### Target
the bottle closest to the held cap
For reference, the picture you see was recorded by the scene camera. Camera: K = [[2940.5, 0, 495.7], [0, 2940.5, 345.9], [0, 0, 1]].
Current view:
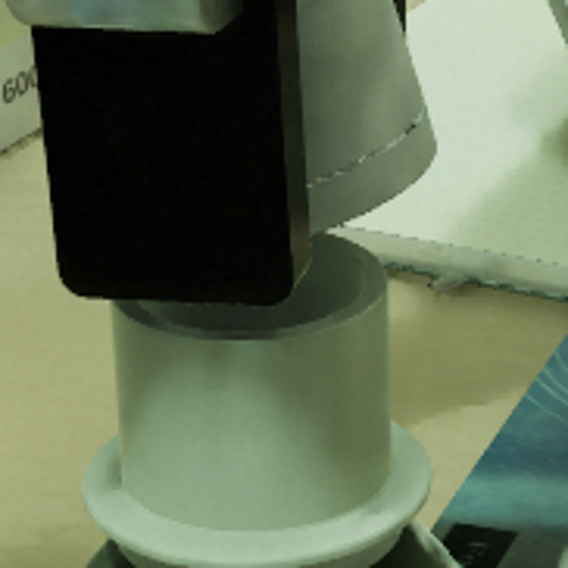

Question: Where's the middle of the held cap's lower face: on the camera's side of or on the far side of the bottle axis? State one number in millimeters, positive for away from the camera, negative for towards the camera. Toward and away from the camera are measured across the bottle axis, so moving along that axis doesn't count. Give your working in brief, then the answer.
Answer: Lower end at (277, 190), bottle at (248, 279)
Gap along the axis ≈ 5.1 mm
Pushed straight on, it lands at (279, 240)
Its miss has a component of 37.2 px away from the camera
Scale that way ≈ 4.51 px/mm
Offset = 37.2 / 4.51 = 8.2 mm
Answer: +8.2
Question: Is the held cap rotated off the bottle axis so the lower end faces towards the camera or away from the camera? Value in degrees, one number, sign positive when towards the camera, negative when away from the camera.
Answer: +4
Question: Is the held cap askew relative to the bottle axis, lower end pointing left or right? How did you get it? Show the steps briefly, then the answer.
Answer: Lower end at (277, 190)
10 mm back along its center line: (247, 90)
If it were straight, that would be at (273, 88)
The difference has a component of 26.4 px left
At about 11.04 px/mm, that's 26.4 / 11.04 = 2.4 mm
Its back end leans asin(2.4 / 10) = 14° that way, so its lower end points right
Answer: right
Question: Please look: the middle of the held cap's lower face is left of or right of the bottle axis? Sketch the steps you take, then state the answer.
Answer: Lower end at (277, 190), bottle at (248, 279)
Gap along the axis ≈ 5.1 mm
Pushed straight on, it lands at (279, 240)
Its miss has a component of 32.5 px right
Scale that way ≈ 10.93 px/mm
Offset = 32.5 / 10.93 = 3.0 mm
Answer: right
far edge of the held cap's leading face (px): (277, 138)
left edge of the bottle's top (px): (107, 285)
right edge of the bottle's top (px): (388, 273)
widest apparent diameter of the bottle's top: 280 px
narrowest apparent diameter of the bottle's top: 117 px
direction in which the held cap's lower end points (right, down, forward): [0.25, 0.89, 0.38]
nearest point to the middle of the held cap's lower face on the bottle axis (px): (246, 227)
